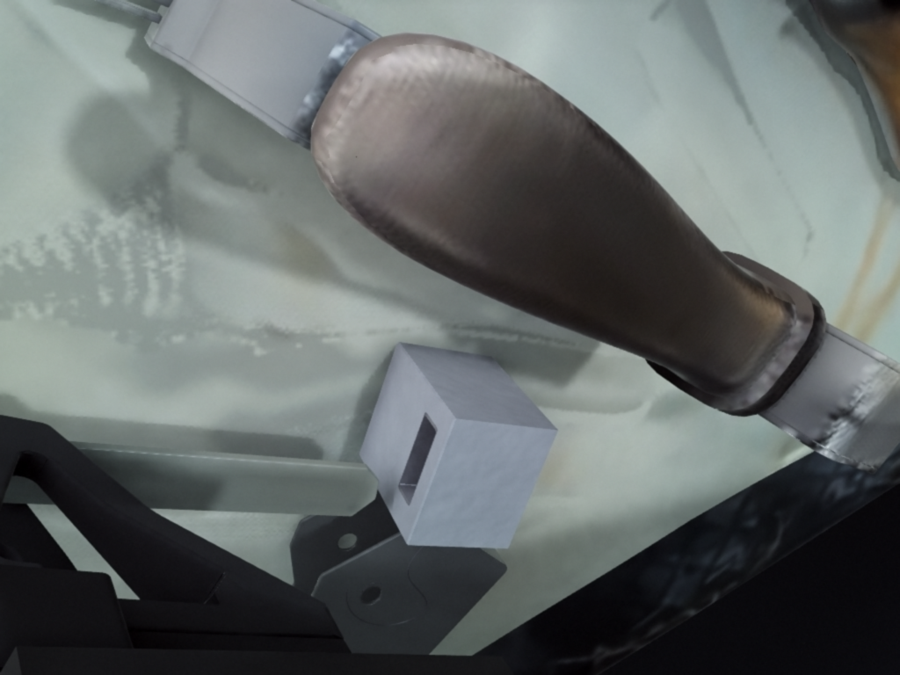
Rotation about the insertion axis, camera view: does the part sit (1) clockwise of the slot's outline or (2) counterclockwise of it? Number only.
1
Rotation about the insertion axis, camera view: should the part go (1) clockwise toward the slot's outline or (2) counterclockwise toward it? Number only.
2
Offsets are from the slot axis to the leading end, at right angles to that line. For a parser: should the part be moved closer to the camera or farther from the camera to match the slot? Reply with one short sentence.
It should be moved closer to the camera.
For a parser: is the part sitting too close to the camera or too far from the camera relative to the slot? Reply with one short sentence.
It is too far from the camera.
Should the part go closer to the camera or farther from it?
Closer
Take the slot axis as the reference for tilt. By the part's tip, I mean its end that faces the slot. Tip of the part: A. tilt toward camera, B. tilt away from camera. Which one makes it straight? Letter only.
A
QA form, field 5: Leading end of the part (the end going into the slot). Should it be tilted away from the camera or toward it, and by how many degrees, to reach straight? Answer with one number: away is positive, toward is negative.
-2.2°
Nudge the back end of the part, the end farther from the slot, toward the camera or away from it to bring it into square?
Away from it
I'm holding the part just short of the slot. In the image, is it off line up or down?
down
